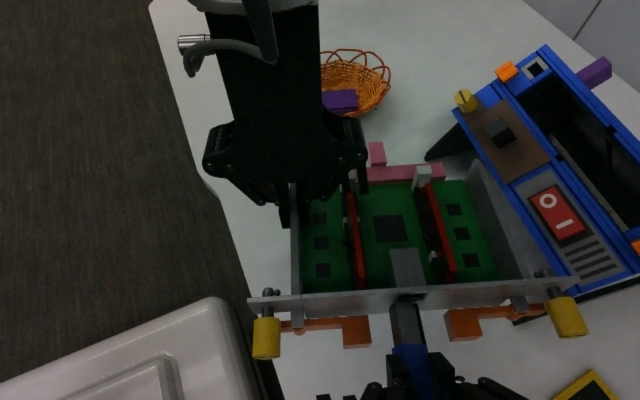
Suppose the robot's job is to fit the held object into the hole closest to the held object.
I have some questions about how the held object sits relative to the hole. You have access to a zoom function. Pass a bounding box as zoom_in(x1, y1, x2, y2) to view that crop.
zoom_in(350, 270, 460, 380)
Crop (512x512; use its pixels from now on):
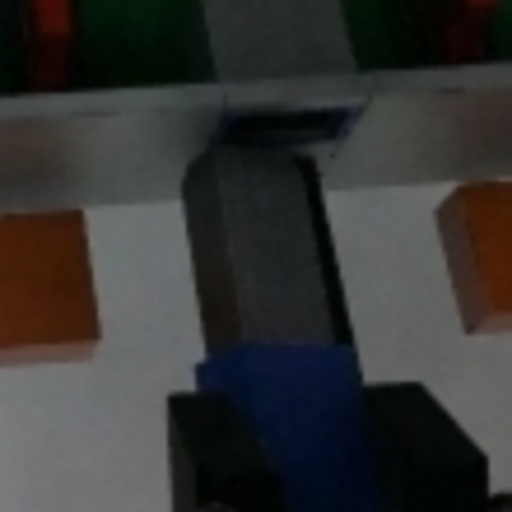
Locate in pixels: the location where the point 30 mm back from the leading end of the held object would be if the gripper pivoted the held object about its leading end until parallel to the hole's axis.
[285, 422]
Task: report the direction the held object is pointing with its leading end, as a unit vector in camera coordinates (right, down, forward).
[-0.04, -0.82, 0.58]
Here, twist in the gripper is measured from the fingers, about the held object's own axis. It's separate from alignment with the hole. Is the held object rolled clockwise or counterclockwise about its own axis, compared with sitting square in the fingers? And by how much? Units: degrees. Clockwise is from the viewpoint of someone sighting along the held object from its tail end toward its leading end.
Clockwise, 20.6 deg
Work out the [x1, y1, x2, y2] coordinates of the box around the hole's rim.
[224, 111, 346, 145]
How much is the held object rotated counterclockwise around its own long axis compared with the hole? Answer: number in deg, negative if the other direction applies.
-21.0
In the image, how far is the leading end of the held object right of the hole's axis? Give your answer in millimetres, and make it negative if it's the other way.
-6.3
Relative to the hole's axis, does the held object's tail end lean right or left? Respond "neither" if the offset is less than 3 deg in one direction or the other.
neither
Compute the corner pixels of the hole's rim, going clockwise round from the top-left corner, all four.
[237, 117], [346, 111], [329, 139], [224, 145]
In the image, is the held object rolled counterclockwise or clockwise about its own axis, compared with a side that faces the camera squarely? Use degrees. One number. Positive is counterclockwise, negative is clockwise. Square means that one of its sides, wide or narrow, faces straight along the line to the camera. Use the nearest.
-33.0
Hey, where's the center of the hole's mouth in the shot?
[284, 128]
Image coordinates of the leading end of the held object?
[236, 156]
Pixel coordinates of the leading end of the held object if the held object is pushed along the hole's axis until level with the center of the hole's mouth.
[232, 135]
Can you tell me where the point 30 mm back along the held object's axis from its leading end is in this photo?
[282, 421]
